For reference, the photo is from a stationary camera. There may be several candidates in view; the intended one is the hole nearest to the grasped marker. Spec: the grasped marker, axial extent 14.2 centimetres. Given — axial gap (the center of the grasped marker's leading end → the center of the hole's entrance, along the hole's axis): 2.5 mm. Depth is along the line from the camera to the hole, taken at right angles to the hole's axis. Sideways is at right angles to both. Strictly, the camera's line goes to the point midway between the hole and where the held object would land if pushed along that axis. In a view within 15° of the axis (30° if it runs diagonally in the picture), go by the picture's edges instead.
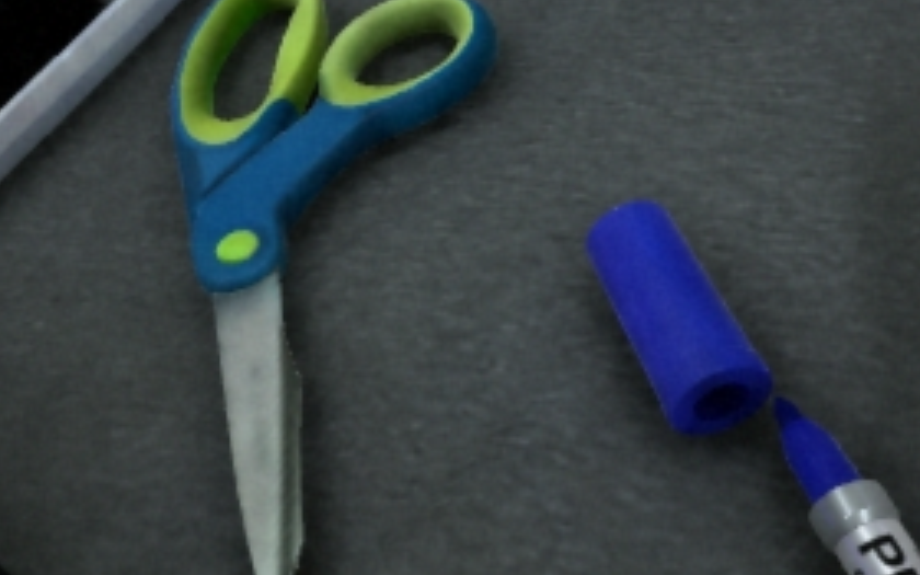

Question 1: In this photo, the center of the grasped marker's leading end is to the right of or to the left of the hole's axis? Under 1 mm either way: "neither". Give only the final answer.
Right
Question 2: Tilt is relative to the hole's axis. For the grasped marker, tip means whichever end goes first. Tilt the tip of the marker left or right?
Right
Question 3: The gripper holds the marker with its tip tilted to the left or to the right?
The tip is tilted to the left.
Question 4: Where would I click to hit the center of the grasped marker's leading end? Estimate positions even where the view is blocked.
(777, 398)
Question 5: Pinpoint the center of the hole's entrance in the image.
(721, 402)
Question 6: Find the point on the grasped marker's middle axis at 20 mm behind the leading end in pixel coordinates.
(835, 489)
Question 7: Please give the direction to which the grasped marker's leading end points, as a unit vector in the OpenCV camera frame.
[-0.21, -0.72, 0.66]
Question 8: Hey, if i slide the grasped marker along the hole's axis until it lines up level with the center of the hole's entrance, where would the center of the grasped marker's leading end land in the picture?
(770, 387)
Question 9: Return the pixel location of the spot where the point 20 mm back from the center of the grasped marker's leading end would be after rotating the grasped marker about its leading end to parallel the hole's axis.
(832, 491)
